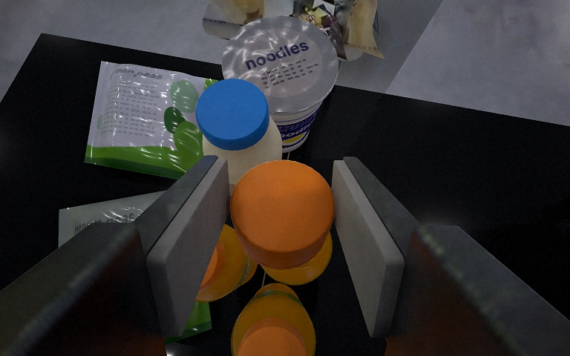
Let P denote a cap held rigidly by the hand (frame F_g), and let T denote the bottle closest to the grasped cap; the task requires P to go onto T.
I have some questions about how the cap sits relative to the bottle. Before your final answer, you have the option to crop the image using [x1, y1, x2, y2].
[190, 130, 370, 310]
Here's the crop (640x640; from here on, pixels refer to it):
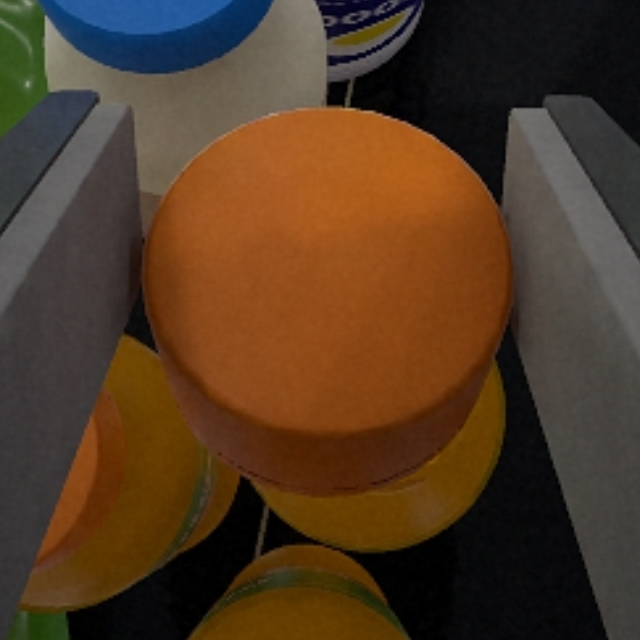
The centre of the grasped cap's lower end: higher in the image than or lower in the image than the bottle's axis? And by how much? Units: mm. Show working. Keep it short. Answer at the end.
Bottom at x=326, y=333, bottle at x=384, y=387
Gap along the axis ≈ 39.0 mm
Pushed straight on, it lands at x=322, y=371
Its miss has a component of 15.5 px toward the top of the picture
Scale that way ≈ 7.35 px/mm
Offset = 15.5 / 7.35 = 2.1 mm
Answer: higher, 2.1 mm
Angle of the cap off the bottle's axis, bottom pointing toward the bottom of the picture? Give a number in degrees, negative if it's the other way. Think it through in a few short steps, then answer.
Bottom at x=326, y=333
10 mm back along its center line: x=327, y=290
If it were straight, that would be at x=327, y=318
The difference has a component of 28.4 px toward the top of the picture
At about 10.93 px/mm, that's 28.4 / 10.93 = 2.6 mm
Its top leans asin(2.6 / 10) = 15° that way, so its bottom points toward the bottom of the picture
Answer: 15
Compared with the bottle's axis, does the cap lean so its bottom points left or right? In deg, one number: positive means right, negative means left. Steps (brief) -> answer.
Bottom at x=326, y=333
10 mm back along its center line: x=327, y=290
If it were straight, that would be at x=327, y=318
The difference has a component of 0.5 px right
At about 10.97 px/mm, that's 0.5 / 10.97 = 0.0 mm
Its top leans asin(0.0 / 10) = 0° that way
Answer: 0
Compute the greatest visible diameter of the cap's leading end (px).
323 px
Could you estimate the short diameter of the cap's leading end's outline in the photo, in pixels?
301 px
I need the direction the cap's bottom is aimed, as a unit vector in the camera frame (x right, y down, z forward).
[-0.03, 0.53, 0.84]
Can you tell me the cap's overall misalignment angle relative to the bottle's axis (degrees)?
15°
